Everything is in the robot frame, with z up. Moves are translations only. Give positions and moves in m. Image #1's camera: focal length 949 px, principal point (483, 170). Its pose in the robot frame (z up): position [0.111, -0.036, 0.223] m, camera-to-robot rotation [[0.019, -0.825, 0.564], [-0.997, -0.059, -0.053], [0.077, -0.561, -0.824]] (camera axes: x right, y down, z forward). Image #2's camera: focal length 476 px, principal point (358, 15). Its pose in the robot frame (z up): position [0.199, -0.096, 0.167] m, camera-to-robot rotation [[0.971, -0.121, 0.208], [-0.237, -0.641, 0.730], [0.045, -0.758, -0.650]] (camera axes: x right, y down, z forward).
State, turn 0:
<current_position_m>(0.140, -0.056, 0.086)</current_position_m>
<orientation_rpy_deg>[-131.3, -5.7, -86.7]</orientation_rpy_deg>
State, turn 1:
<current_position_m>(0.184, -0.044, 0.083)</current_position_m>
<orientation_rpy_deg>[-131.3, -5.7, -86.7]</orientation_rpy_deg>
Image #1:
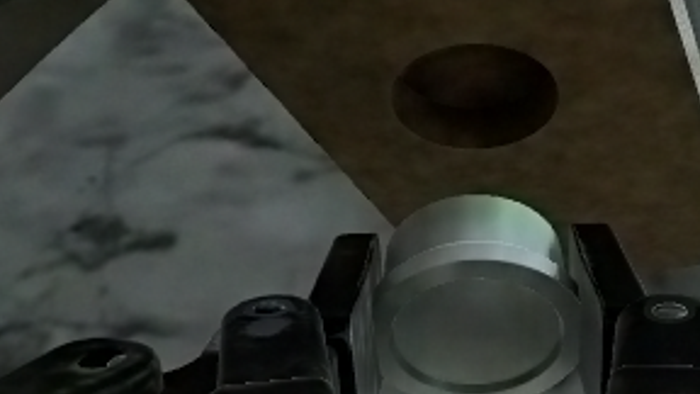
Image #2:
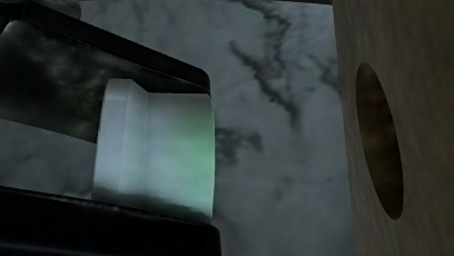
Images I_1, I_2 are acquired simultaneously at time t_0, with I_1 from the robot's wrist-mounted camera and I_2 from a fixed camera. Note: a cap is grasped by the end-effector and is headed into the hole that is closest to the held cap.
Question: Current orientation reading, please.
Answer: [-131.3, -5.7, -86.7]
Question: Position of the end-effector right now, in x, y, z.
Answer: (0.184, -0.044, 0.083)
